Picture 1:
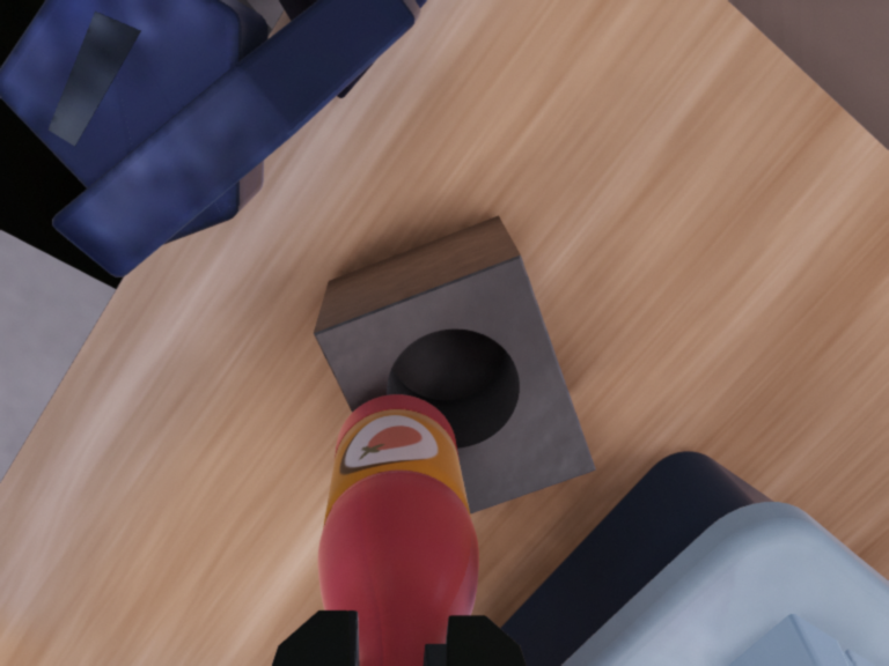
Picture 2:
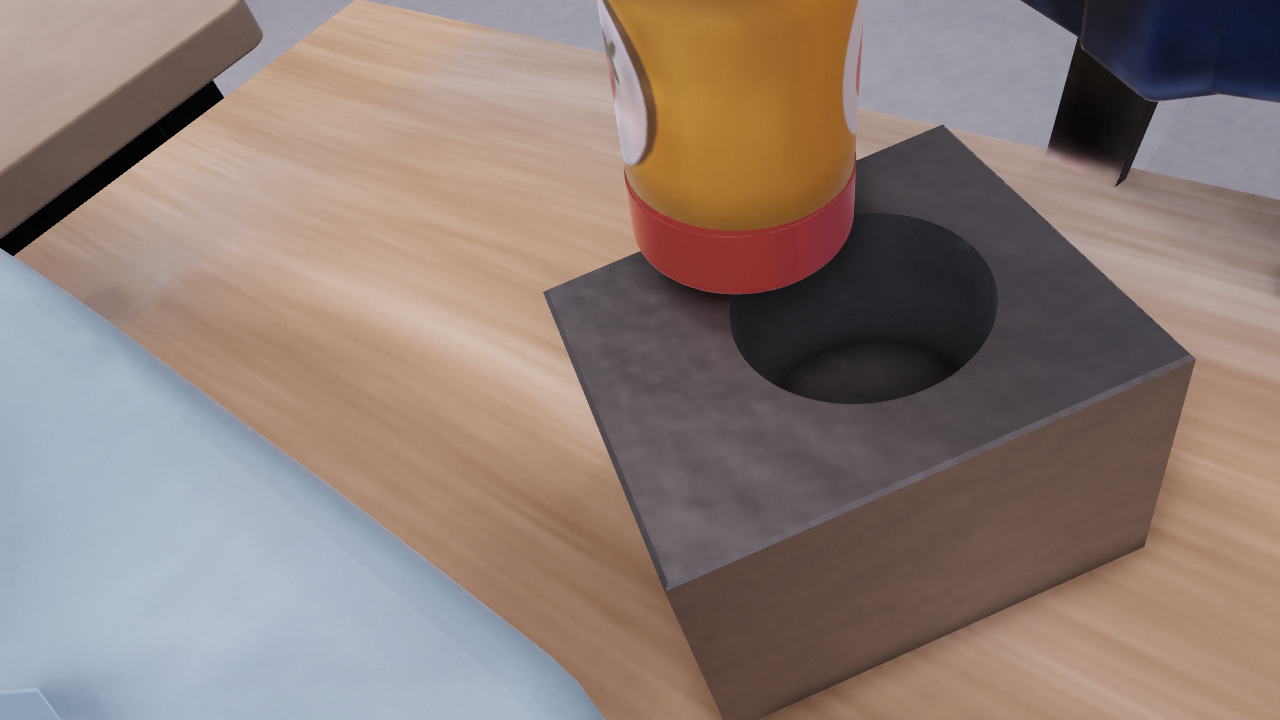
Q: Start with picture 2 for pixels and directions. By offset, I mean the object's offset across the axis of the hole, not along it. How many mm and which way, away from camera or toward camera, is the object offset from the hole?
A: 16.5 mm away from the camera.

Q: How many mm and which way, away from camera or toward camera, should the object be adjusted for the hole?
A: 16.5 mm toward the camera.

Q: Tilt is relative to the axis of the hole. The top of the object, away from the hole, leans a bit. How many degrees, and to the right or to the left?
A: 7° to the right

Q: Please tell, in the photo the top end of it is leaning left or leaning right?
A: right

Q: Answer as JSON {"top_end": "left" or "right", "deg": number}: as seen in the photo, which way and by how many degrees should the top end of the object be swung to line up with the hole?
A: {"top_end": "left", "deg": 7}

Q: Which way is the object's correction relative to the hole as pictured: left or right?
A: Right
